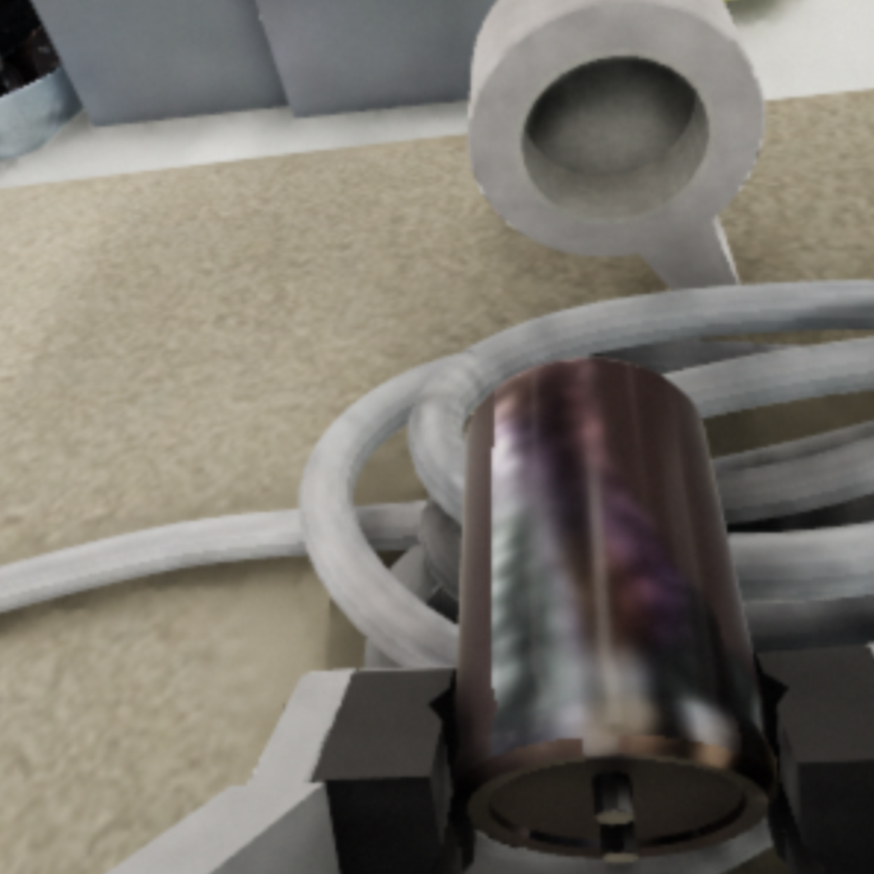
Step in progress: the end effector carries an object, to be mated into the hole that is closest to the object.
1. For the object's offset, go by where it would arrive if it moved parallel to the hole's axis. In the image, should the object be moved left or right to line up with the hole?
Right
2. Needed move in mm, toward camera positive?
2.5 mm
